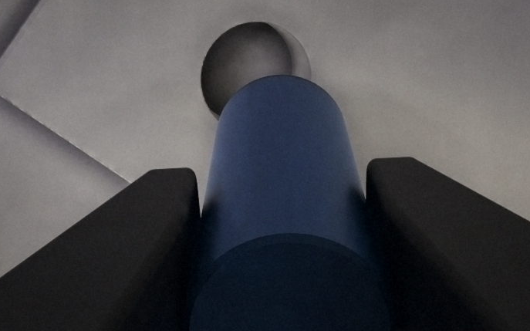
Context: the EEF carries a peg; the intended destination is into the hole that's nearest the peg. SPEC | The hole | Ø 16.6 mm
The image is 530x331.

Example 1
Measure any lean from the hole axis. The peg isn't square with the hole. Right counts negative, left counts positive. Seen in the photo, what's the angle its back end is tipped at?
11°
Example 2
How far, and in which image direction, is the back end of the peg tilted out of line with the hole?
11° to the left
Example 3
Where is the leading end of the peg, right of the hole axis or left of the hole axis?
left
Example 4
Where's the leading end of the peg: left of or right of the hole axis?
left
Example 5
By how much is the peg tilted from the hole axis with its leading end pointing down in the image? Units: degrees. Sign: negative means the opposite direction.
-7
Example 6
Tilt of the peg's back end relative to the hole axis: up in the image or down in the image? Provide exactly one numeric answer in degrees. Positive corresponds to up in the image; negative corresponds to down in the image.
-7
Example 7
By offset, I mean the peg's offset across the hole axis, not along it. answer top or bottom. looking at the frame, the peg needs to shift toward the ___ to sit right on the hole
top
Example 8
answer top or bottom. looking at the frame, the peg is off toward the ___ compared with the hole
bottom
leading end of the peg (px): (281, 137)
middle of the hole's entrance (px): (257, 79)
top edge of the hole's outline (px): (256, 21)
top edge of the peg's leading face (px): (281, 73)
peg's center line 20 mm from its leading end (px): (284, 196)
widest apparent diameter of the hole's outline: 114 px
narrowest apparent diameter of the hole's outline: 109 px
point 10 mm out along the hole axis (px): (269, 87)
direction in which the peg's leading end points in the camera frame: [-0.02, -0.40, 0.92]
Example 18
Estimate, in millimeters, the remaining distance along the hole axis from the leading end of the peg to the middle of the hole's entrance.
Hard to tell when looking along the axis: probably 20 to 35 mm. A side view would settle it.
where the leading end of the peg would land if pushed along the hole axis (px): (244, 105)
